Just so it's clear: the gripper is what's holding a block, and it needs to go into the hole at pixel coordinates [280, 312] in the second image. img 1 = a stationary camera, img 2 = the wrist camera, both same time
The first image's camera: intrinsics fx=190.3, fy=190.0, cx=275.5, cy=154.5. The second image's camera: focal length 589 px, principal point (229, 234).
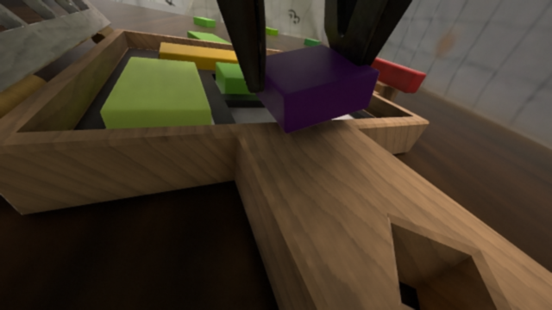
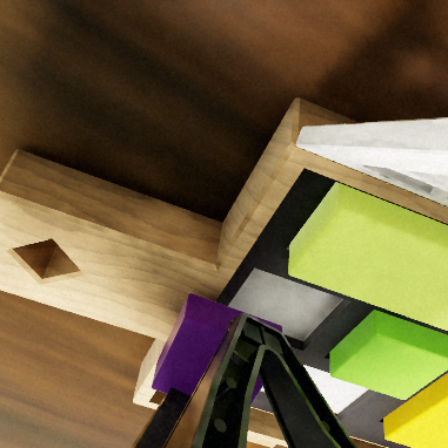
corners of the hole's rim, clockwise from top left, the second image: (254, 267), (351, 301), (303, 351), (215, 322)
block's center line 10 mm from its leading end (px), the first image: (307, 67)
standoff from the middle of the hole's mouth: 13.5 mm
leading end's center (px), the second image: (218, 343)
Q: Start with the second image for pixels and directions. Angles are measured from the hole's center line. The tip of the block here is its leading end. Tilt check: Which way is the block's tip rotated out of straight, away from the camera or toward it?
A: The tip is rotated 15° away from the camera.
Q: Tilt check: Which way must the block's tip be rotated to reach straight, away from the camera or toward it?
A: The tip must be rotated 15° toward the camera.
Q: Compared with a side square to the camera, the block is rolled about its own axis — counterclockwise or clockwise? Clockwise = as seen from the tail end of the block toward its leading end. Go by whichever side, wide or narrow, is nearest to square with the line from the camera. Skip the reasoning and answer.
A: clockwise
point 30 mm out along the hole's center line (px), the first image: (281, 30)
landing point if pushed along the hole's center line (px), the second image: (224, 304)
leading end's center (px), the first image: (305, 99)
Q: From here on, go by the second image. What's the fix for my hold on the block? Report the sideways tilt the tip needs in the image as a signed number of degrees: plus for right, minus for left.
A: 3°
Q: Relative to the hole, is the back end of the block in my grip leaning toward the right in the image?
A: Yes
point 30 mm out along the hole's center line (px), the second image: (274, 406)
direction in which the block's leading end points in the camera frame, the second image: [0.06, -0.52, 0.85]
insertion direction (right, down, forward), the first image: [-0.18, 0.79, 0.59]
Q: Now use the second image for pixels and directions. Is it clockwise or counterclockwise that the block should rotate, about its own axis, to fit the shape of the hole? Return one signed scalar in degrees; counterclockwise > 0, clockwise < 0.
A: -1
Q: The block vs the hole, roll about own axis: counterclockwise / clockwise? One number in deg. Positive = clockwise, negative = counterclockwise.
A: -1
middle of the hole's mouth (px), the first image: (267, 114)
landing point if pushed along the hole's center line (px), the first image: (295, 134)
